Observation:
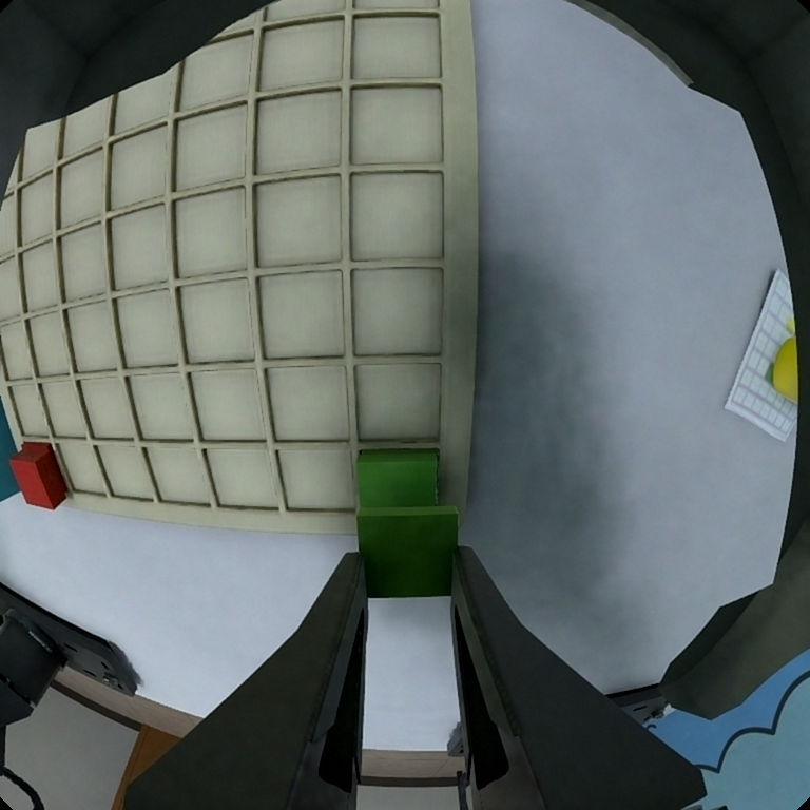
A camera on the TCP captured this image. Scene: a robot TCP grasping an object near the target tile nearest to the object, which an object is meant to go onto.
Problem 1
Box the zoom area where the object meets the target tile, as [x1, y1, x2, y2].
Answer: [320, 440, 540, 660]
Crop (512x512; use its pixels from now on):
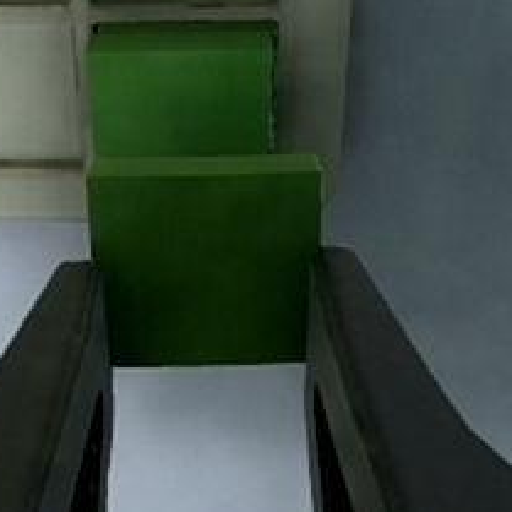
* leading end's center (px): (205, 254)
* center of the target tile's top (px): (180, 129)
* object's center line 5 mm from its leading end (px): (206, 275)
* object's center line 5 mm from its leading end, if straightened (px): (206, 284)
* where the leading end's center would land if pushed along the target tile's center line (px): (201, 129)

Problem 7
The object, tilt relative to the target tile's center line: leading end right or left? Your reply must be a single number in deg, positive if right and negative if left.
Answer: 0

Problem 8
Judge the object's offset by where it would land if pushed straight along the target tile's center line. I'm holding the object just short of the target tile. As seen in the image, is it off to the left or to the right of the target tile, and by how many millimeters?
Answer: To the right, 3 mm

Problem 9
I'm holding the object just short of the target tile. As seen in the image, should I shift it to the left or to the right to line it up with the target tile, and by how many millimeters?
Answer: To the left, 3 mm

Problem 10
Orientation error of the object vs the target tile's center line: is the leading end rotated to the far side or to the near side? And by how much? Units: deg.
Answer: 14 deg to the far side

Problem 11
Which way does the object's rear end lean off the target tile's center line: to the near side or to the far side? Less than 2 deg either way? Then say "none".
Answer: near side

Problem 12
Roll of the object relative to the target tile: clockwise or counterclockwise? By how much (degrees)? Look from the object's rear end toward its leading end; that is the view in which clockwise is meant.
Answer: 0 deg

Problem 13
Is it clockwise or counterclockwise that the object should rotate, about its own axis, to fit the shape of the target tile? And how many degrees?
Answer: 0 deg
